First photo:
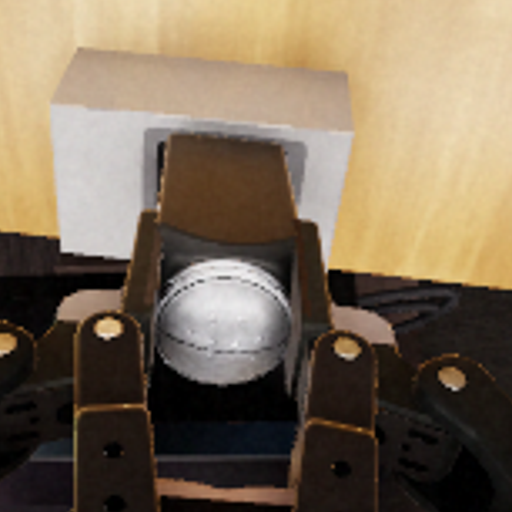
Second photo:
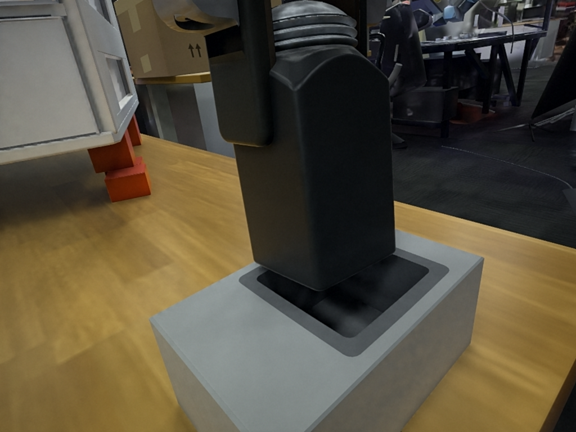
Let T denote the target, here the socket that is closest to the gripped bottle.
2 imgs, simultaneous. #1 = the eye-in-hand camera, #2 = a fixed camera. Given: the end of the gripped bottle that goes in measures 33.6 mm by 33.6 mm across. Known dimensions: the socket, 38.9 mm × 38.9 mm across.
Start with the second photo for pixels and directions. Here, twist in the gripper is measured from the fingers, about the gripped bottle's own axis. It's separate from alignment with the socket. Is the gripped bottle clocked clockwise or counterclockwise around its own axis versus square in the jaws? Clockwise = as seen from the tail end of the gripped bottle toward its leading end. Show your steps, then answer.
Across its leading end, its midline runs from (281, 276) to (358, 241)
Square in the fingers, that would run from (282, 276) to (356, 241)
So it's rolled about 2° clockwise
Answer: clockwise

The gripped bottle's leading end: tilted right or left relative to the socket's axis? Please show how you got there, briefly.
Leading end at (322, 257)
50 mm back along its center line: (304, 91)
If it were straight, that would be at (311, 91)
The difference has a component of 7.9 px left
At about 3.75 px/mm, that's 7.9 / 3.75 = 2.1 mm
Its tail end leans asin(2.1 / 50) = 2° that way, so its leading end points right
Answer: right

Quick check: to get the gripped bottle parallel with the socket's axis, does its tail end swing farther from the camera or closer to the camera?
closer

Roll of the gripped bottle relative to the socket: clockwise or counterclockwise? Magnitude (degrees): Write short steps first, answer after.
Across its leading end, its midline runs from (281, 276) to (358, 241)
Matched to the socket, that would run from (282, 277) to (356, 240)
So it's rolled about 3° clockwise
Answer: clockwise, 3°

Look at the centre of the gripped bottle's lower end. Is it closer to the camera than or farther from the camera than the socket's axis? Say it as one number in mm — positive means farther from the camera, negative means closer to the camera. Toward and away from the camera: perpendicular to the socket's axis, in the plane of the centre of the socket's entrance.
4.5

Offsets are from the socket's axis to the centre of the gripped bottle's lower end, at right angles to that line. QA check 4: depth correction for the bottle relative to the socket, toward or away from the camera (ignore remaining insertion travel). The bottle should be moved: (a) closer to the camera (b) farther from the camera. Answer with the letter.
a
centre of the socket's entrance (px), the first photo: (220, 200)
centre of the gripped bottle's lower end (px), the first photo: (219, 188)
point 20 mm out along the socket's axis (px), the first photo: (214, 243)
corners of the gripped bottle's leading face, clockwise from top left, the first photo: (167, 130), (285, 142), (267, 242), (157, 231)
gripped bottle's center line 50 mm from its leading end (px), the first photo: (222, 290)
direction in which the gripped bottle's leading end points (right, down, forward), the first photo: [0.00, -0.49, 0.87]
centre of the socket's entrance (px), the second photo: (340, 274)
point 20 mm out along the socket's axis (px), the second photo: (338, 215)
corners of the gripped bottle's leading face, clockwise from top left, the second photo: (251, 262), (324, 232), (399, 252), (319, 294)
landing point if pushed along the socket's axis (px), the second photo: (323, 266)
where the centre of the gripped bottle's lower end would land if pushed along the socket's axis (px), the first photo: (220, 181)
